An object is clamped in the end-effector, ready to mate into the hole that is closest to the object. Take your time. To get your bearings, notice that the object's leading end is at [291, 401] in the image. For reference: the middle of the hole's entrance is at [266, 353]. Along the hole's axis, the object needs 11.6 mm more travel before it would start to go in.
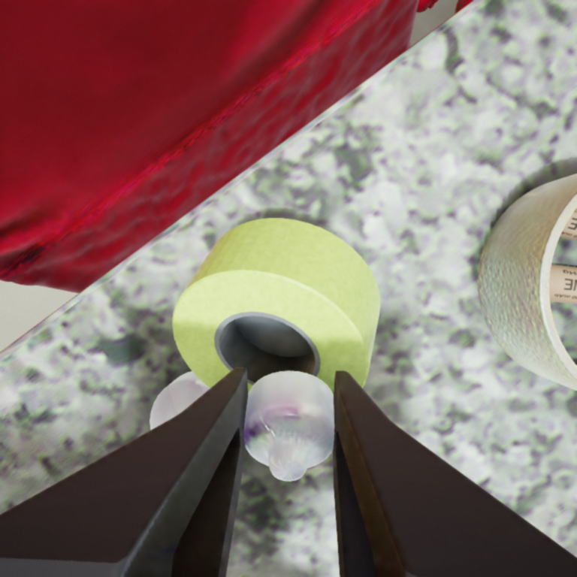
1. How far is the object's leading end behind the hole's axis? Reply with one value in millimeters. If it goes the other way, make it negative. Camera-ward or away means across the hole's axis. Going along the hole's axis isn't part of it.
0.5
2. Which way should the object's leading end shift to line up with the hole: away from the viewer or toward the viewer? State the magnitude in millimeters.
Toward, 0.5 mm
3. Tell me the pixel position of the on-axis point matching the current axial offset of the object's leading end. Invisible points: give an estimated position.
[253, 385]
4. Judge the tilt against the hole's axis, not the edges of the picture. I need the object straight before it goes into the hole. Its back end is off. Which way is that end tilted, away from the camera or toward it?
Toward the camera.
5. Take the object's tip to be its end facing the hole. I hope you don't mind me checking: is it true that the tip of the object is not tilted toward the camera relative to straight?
Yes
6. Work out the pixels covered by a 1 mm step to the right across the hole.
3.7
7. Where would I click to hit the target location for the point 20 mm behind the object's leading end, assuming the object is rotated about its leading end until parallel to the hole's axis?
[268, 470]
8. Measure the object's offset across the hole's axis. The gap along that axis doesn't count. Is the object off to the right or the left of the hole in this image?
The right
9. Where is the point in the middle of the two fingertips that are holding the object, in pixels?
[290, 390]
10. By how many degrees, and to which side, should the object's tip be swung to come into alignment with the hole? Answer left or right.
11 degrees, right
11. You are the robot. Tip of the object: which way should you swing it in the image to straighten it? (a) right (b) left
a
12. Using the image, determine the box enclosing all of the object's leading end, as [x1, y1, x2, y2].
[246, 368, 335, 430]
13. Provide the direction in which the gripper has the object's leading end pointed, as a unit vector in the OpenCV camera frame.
[0.04, -0.57, 0.82]
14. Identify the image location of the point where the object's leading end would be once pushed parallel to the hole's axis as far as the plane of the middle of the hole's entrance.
[301, 368]
